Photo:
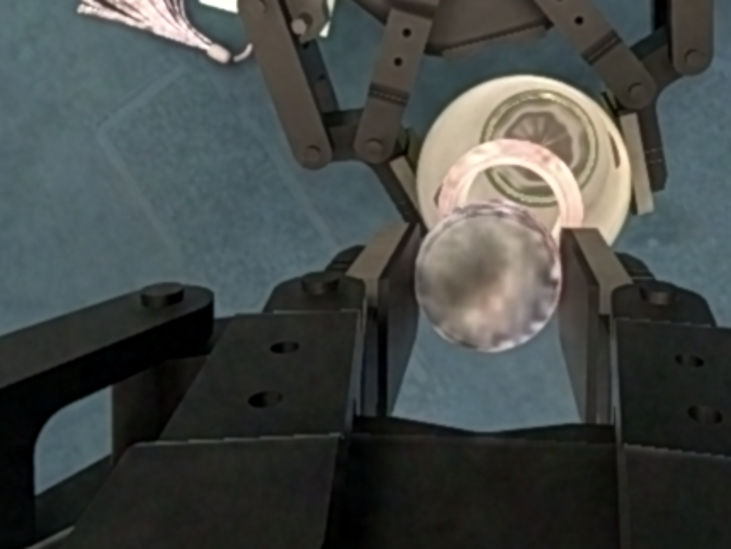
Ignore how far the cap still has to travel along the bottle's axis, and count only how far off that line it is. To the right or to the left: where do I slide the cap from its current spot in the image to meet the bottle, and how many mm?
To the right, 3.3 mm
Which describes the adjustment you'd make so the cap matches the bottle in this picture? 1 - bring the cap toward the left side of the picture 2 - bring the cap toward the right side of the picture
2
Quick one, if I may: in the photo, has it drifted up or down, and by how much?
Down, 9.3 mm
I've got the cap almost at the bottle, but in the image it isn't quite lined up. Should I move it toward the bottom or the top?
top
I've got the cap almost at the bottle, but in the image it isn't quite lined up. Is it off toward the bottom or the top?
bottom
